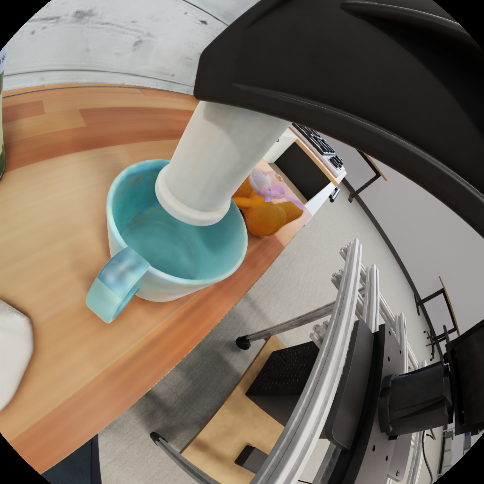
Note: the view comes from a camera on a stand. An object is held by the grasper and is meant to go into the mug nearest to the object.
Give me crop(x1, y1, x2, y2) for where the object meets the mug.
crop(80, 80, 370, 370)
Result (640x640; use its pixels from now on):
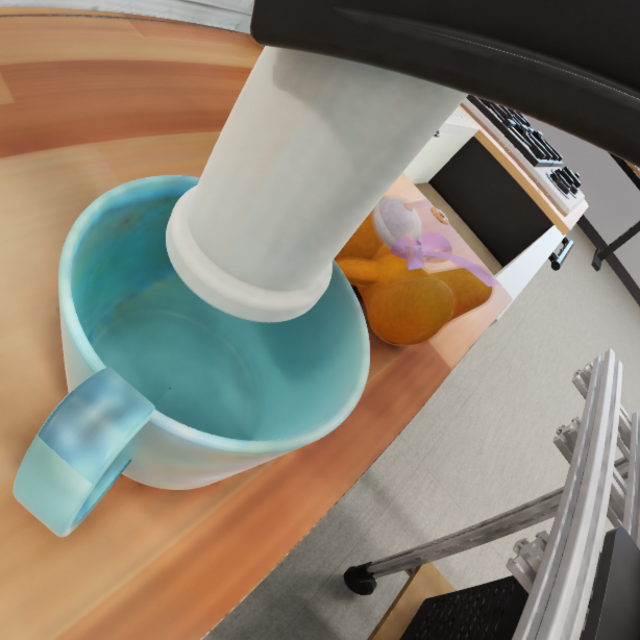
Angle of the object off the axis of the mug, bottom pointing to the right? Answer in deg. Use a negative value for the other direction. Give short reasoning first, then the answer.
Bottom at (246, 254)
30 mm back along its center line: (332, 114)
If it were straight, that would be at (344, 118)
The difference has a component of 11.3 px to the left
At about 7.15 px/mm, that's 11.3 / 7.15 = 1.6 mm
Its rear end leans asin(1.6 / 30) = 3° that way, so its bottom points to the right
So: 3
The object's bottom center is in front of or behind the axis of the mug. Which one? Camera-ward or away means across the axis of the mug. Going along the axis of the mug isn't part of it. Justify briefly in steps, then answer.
Bottom at (246, 254), mug at (232, 287)
Gap along the axis ≈ 3.5 mm
Pushed straight in, it lands at (237, 267)
Its miss has a component of 19.1 px away from the viewer
Scale that way ≈ 3.83 px/mm
Offset = 19.1 / 3.83 = 5.0 mm
So: Behind
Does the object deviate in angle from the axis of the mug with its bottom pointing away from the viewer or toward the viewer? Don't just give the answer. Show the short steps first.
If it were straight, the object would be seen about 51° from end-on
It's seen about 49° from end-on
Its rear end leans 51 - 49 = 2° toward the viewer, so its bottom points away from the viewer
So: Away
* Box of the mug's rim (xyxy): [70, 179, 363, 439]
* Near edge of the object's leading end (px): (211, 308)
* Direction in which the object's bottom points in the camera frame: [-0.53, 0.51, 0.68]
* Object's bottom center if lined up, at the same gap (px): (241, 274)
